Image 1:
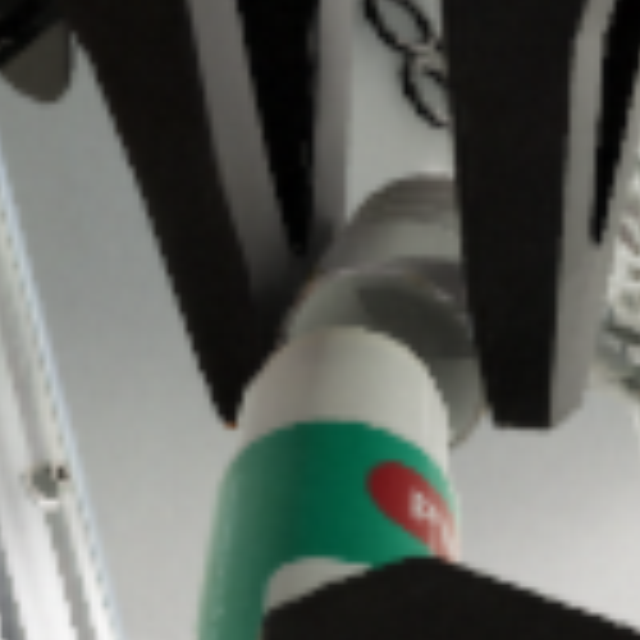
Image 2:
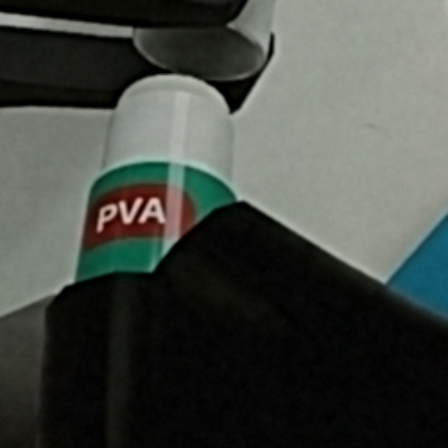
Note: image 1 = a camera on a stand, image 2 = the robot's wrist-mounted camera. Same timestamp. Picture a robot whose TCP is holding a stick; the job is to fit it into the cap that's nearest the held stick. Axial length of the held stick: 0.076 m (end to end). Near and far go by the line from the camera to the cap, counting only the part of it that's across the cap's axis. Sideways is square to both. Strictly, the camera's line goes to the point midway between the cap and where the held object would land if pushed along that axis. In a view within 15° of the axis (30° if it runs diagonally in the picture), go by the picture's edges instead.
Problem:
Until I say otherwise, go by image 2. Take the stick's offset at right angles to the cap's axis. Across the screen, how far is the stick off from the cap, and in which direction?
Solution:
1.7 mm to the left
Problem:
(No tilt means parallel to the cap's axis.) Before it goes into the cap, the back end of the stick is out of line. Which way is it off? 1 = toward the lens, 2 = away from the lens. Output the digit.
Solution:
1
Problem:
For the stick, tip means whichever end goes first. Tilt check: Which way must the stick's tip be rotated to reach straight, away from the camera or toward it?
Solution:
The tip must be rotated 15° toward the camera.
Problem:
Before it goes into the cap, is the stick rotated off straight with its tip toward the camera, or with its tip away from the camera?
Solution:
It's rotated with its tip away from the camera.
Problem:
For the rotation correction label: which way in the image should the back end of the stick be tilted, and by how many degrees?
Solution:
Left, 5°
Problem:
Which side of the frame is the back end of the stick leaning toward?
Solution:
Right
